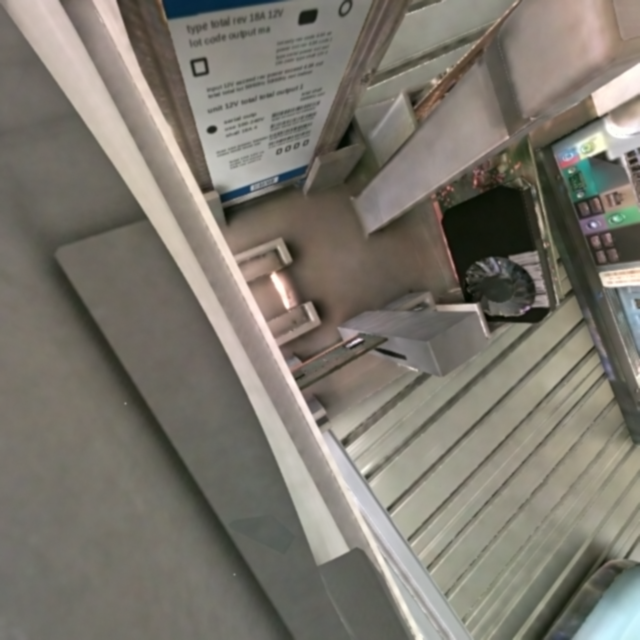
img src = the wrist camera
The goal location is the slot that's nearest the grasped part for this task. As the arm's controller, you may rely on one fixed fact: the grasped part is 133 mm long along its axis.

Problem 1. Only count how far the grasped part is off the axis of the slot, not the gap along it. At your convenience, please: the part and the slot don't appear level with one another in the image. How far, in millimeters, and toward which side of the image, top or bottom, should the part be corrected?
Toward the bottom, 12.0 mm
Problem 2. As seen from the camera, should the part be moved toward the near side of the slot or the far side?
near
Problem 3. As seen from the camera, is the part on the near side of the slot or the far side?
far
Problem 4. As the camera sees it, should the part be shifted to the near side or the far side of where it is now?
the near side
